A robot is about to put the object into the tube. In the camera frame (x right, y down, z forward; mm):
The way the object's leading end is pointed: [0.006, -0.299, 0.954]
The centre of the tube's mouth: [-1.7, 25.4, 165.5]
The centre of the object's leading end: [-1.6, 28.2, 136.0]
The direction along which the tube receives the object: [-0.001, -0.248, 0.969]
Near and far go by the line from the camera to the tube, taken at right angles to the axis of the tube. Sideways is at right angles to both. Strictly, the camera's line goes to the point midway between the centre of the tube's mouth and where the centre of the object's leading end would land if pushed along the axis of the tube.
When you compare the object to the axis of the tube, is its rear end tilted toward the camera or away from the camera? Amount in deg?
Away, 3°
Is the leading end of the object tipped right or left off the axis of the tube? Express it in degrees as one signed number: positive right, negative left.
0
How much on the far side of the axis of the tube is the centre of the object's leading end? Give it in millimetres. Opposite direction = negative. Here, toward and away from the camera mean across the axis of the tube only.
-5
